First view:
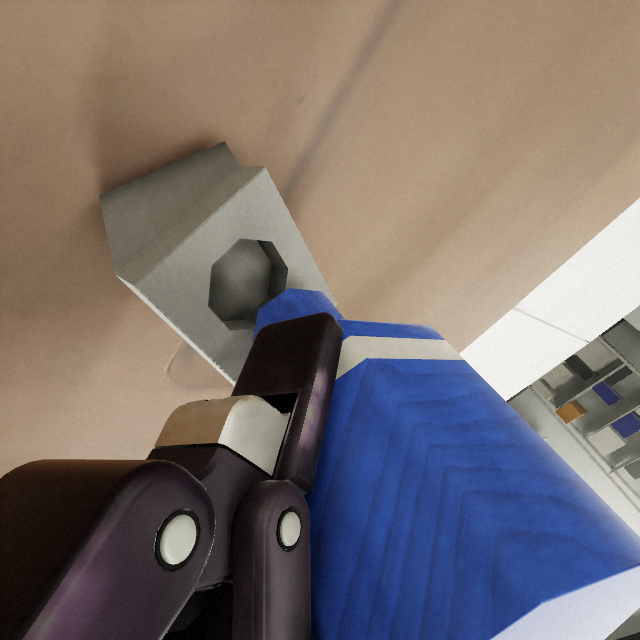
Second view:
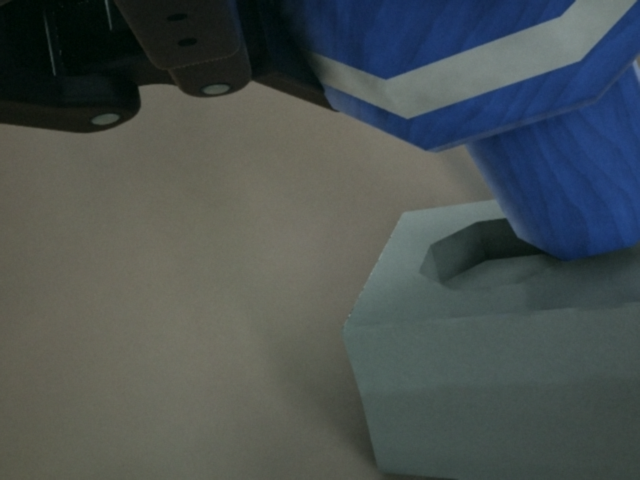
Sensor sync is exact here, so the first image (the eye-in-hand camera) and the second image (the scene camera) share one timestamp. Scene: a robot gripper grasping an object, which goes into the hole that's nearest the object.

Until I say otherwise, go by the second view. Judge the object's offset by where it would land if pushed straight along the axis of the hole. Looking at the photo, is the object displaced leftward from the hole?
No
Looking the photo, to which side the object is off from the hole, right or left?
Right
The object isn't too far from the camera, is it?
No, it isn't.
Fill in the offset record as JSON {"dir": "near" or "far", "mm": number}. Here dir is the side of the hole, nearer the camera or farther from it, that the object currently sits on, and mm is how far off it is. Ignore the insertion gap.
{"dir": "near", "mm": 2.2}
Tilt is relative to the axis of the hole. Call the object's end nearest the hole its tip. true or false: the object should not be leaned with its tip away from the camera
true
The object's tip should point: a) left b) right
a
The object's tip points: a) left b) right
b
